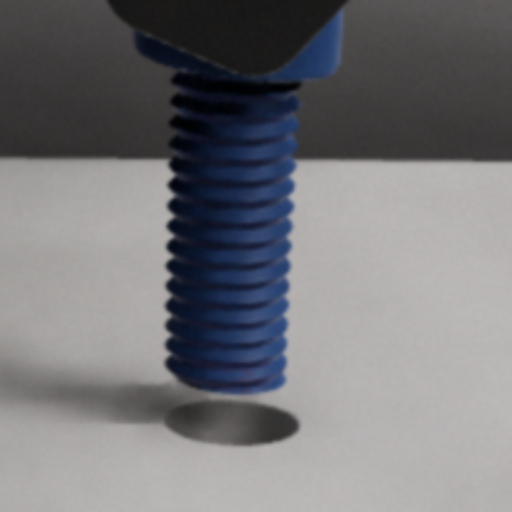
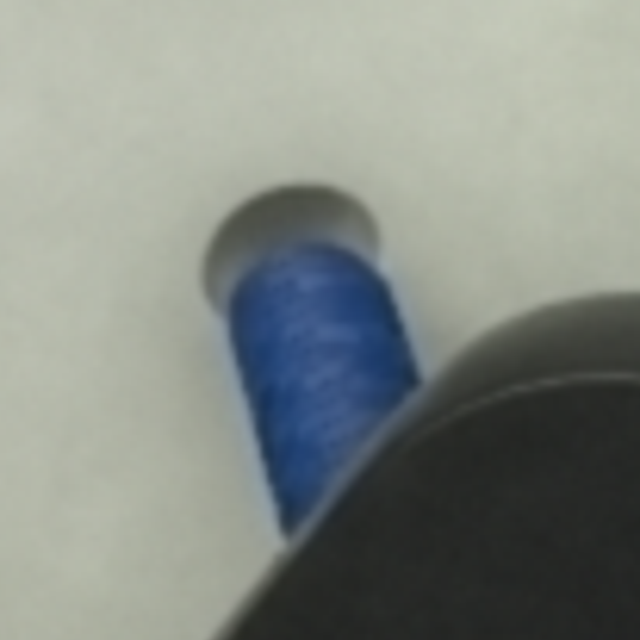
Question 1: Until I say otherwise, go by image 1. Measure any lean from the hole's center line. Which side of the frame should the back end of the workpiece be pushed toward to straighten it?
Left
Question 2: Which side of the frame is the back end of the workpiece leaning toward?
Right
